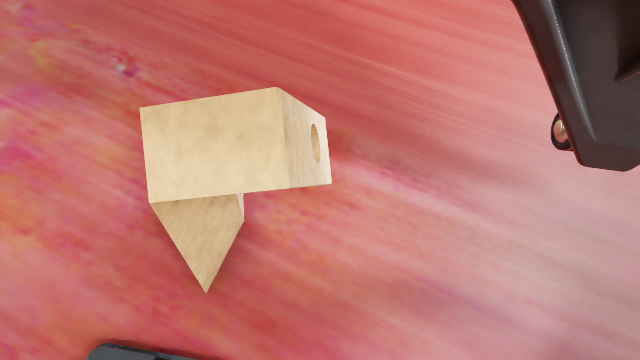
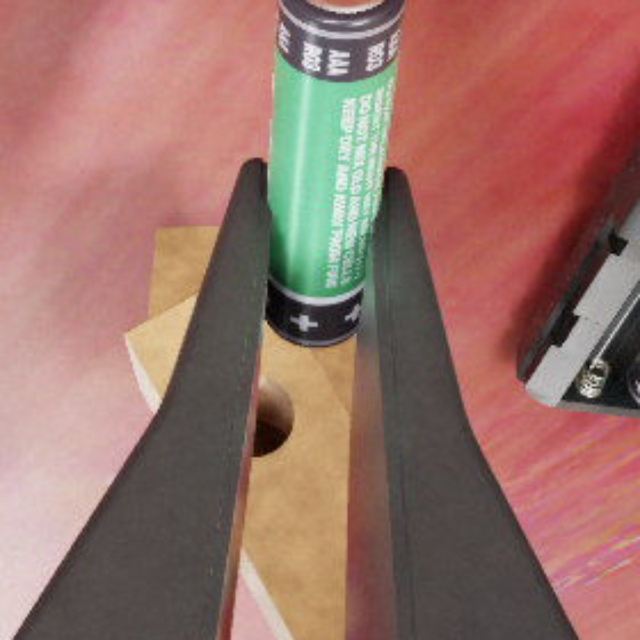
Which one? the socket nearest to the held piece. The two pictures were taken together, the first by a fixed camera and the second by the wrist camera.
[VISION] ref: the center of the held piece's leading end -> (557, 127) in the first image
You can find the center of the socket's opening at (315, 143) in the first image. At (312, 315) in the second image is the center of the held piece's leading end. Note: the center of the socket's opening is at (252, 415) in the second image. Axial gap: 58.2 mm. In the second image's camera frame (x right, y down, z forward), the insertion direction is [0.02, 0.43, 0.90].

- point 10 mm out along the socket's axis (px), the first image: (352, 139)
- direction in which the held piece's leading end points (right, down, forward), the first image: [-0.99, -0.10, -0.08]
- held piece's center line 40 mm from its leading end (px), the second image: (339, 17)
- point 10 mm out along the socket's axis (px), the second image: (251, 396)
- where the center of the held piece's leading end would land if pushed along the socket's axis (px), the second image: (303, 444)
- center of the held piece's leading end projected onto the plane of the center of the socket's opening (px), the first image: (311, 156)
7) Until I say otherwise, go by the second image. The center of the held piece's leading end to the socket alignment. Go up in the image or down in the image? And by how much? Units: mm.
up, 3.9 mm
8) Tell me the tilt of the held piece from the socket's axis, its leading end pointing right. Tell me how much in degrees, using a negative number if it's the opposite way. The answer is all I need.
-2
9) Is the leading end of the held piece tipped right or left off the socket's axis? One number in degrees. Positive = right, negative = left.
-2
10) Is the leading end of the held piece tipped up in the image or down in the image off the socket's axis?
down
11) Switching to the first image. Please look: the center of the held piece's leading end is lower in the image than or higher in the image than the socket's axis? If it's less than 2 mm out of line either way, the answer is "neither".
lower
